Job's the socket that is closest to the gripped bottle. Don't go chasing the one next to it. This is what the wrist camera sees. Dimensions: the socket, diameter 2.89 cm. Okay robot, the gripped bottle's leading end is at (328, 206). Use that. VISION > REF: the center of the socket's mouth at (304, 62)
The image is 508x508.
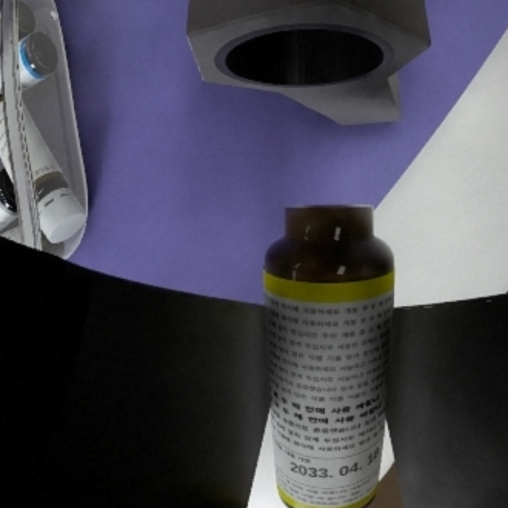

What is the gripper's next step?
Move the gripped bottle 3 mm left. Then guide it straight in.
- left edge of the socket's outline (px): (227, 68)
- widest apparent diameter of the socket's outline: 159 px
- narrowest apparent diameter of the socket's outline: 55 px
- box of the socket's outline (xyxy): [225, 29, 383, 84]
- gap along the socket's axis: 26 mm
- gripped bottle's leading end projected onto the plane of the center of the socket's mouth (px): (322, 65)
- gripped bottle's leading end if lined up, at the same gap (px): (310, 207)
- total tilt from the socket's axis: 1.8°
